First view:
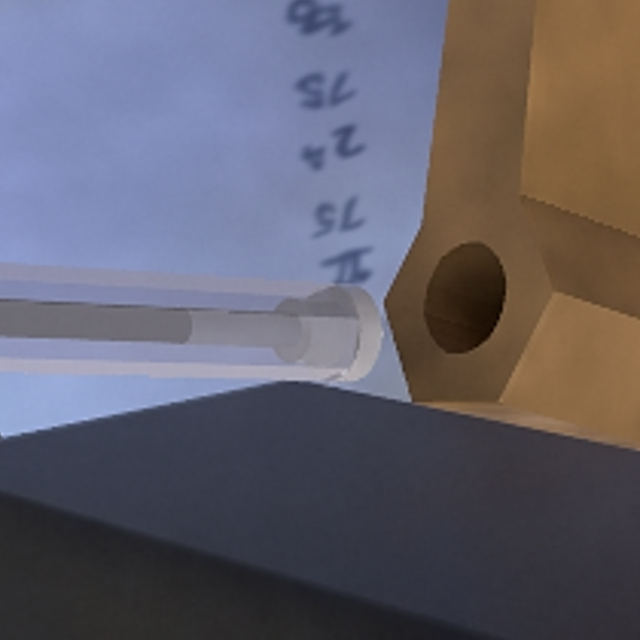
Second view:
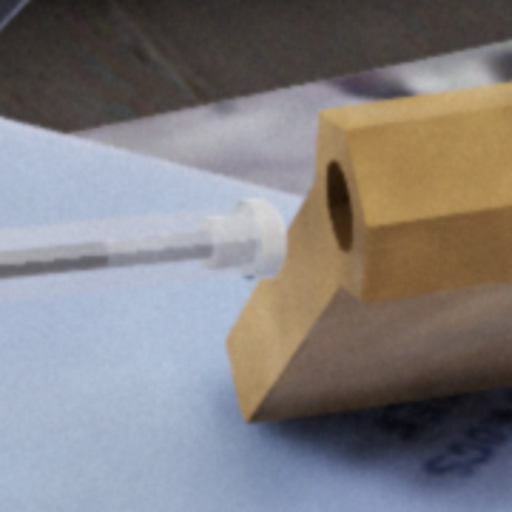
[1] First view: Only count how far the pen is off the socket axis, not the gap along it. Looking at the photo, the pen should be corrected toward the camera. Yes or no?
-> Yes
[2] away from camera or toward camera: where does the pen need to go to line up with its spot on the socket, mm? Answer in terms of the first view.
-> toward camera, 2 mm
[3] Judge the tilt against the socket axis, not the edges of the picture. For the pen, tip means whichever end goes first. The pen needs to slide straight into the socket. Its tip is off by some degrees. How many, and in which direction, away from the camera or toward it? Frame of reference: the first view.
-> 2 degrees, away from the camera.
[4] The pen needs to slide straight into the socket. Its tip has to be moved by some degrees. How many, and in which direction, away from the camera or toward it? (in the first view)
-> 2 degrees, toward the camera.
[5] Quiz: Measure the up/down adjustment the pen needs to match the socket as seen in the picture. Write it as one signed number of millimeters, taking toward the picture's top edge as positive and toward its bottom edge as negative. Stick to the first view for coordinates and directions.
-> +5 mm
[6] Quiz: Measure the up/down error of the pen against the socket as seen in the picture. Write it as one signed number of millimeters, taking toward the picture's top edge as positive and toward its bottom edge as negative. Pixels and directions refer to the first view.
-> -5 mm
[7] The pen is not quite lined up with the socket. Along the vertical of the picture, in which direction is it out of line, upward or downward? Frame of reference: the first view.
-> Downward
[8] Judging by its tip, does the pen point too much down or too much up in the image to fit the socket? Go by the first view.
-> up
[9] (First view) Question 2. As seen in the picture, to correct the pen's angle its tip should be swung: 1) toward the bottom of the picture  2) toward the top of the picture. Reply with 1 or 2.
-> 1
